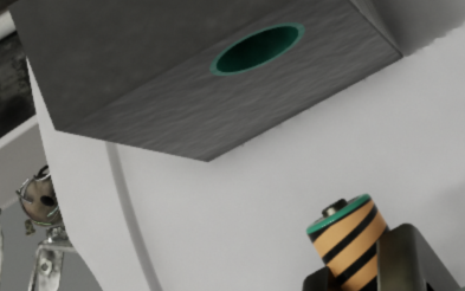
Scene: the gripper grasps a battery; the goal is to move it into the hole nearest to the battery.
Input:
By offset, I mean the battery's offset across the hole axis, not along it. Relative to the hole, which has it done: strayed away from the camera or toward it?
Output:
away
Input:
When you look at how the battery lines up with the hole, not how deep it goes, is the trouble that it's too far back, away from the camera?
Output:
Yes
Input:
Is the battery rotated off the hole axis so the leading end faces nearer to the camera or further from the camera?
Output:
nearer
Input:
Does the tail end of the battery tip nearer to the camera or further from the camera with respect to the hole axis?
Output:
further
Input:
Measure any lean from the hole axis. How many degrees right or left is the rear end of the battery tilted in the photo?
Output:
6° right.
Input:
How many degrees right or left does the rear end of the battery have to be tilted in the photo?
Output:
6° left.
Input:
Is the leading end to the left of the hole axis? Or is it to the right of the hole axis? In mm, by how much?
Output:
0.4 mm right
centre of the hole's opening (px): (257,49)
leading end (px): (332,204)
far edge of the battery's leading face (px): (330,203)
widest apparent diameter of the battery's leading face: 70 px
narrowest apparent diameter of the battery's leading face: 4 px
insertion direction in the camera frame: [-0.41, -0.87, 0.28]
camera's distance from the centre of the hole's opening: 18.2 cm
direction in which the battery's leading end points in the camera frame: [-0.51, -0.86, 0.08]
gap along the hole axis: 33.0 mm
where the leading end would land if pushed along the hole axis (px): (262,55)
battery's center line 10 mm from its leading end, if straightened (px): (354,252)
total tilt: 13 degrees
